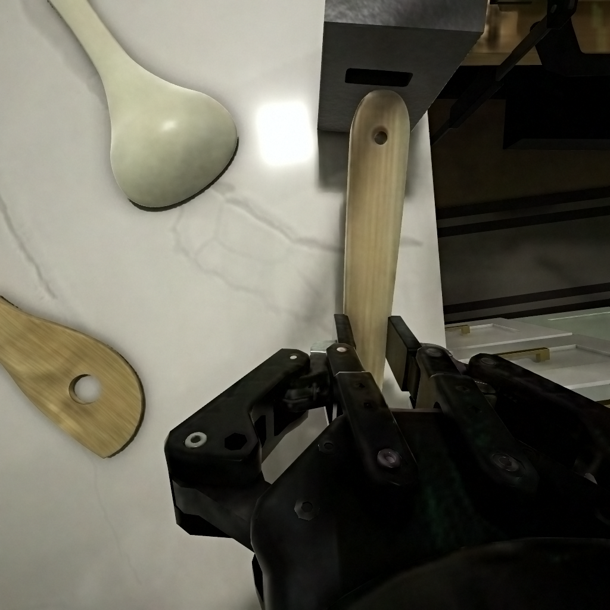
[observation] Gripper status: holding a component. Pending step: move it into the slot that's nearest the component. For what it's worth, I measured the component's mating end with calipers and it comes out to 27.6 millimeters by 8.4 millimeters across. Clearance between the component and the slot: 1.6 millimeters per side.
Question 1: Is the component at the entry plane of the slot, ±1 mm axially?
No
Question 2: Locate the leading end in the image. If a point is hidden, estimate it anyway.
(382, 92)
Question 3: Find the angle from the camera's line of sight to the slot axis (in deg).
60°
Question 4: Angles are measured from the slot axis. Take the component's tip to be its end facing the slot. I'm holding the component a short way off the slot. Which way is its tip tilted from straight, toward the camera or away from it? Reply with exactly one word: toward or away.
toward
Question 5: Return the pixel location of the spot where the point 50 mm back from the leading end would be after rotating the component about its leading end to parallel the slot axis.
(373, 202)
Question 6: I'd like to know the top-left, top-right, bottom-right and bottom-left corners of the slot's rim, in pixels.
(346, 67), (414, 72), (406, 87), (344, 83)
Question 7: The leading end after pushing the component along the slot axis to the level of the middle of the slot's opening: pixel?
(384, 74)
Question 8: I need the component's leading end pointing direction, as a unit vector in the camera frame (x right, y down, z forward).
[0.05, -0.98, -0.17]
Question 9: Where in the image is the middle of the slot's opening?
(377, 77)
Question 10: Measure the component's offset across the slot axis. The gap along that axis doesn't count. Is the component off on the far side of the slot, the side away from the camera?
No
